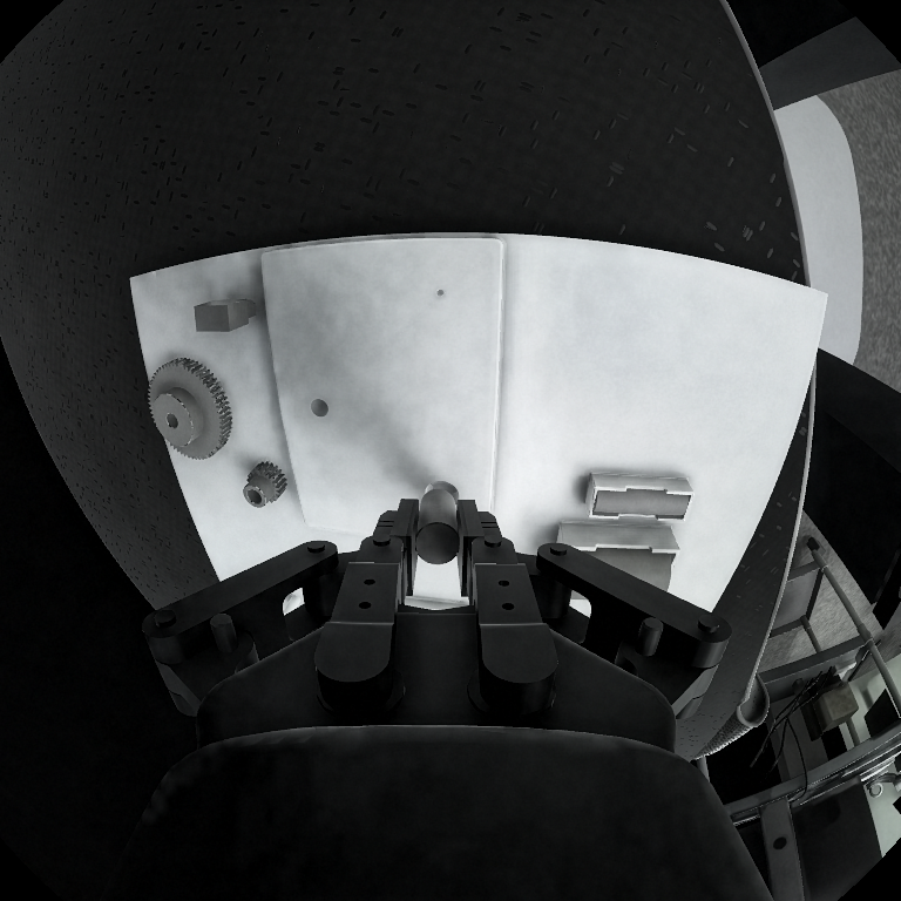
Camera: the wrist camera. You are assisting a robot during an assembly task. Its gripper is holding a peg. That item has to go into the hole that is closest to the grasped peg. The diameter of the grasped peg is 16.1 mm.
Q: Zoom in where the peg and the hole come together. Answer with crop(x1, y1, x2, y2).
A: crop(340, 450, 530, 640)
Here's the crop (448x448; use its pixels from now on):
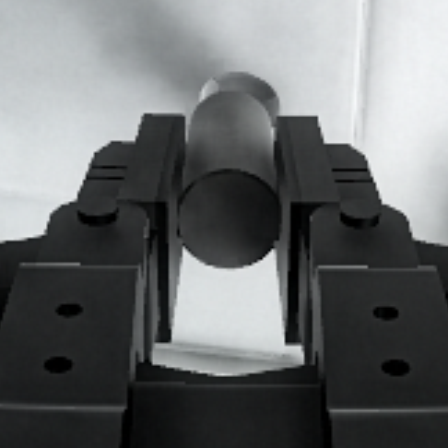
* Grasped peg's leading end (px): [230, 129]
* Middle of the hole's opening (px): [239, 106]
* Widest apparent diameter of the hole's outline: 81 px
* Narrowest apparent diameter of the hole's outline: 65 px
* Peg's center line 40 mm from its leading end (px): [229, 199]
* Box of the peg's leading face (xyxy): [189, 89, 271, 168]
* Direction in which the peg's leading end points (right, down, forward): [-0.03, -0.15, 0.99]
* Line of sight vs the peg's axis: 16 deg
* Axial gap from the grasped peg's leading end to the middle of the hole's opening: 12.0 mm
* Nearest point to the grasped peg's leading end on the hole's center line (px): [230, 140]
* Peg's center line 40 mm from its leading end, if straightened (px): [189, 271]
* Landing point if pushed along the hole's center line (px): [239, 95]
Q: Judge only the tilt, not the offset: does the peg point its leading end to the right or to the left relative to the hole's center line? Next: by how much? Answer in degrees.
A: Left, 4 deg
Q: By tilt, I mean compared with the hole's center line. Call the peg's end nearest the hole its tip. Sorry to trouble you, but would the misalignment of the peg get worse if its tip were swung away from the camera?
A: Yes
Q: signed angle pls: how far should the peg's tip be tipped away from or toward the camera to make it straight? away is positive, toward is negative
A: -22°
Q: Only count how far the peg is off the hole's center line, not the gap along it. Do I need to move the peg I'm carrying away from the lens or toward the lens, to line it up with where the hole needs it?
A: I need to move it away from the lens.
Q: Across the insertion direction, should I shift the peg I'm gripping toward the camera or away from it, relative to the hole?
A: I should shift it away from the camera.
